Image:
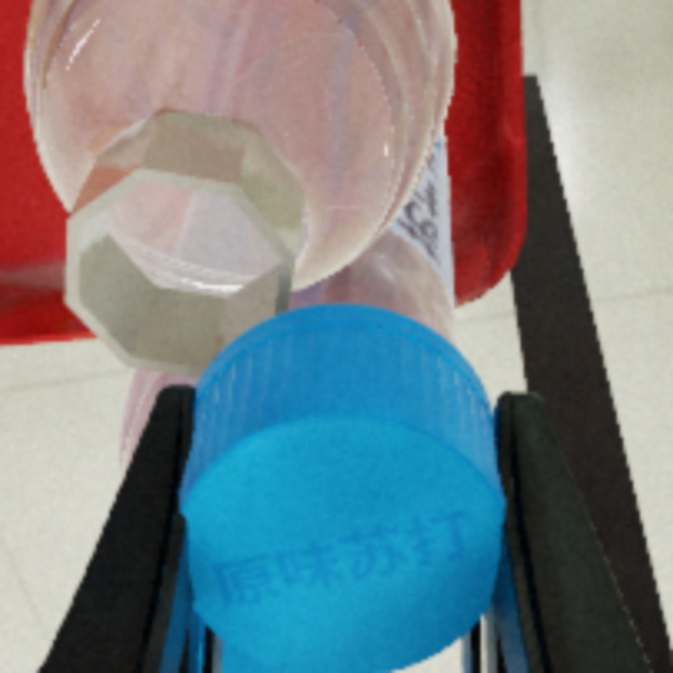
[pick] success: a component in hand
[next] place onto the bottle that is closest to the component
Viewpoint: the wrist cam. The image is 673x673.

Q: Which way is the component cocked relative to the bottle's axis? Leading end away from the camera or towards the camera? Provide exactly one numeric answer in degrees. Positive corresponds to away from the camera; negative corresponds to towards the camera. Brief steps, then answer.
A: Leading end at (339, 443)
10 mm back along its center line: (340, 499)
If it were straight, that would be at (335, 504)
The difference has a component of 5.6 px towards the camera
At about 8.29 px/mm, that's 5.6 / 8.29 = 0.7 mm
Its rear end leans asin(0.7 / 10) = 4° that way, so its leading end points away from the camera
Answer: 4

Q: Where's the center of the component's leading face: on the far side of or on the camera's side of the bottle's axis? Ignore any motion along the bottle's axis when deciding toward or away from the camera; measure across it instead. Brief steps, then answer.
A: Leading end at (339, 443), bottle at (178, 280)
Gap along the axis ≈ 14.9 mm
Pushed straight on, it lands at (345, 364)
Its miss has a component of 51.7 px away from the camera
Scale that way ≈ 7.97 px/mm
Offset = 51.7 / 7.97 = 6.5 mm
Answer: Far side
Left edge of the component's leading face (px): (185, 418)
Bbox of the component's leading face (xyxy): [184, 303, 494, 565]
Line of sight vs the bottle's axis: 30 degrees
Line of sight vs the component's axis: 32 degrees
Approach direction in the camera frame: [0.03, -0.61, 0.79]
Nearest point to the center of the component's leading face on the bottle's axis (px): (156, 354)
